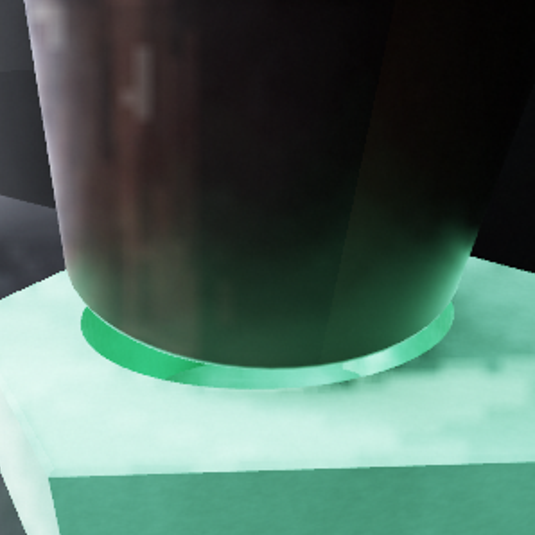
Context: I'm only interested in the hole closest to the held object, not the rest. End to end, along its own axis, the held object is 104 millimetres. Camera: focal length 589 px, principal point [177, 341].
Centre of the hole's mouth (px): [260, 300]
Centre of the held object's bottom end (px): [258, 244]
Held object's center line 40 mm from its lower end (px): [277, 47]
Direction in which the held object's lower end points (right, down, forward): [0.00, 0.76, 0.66]
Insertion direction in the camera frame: [0.07, 0.90, 0.43]
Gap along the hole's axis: 15 mm
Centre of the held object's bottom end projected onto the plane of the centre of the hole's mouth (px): [259, 308]
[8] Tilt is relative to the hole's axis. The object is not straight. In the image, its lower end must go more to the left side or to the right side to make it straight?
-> right
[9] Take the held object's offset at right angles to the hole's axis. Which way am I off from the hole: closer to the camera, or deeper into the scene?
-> Closer to the camera.
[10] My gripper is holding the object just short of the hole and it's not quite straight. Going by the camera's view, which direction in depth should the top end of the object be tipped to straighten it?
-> Away from the camera
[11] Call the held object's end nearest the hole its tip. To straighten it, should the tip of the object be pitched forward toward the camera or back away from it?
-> The tip should be pitched forward toward the camera.
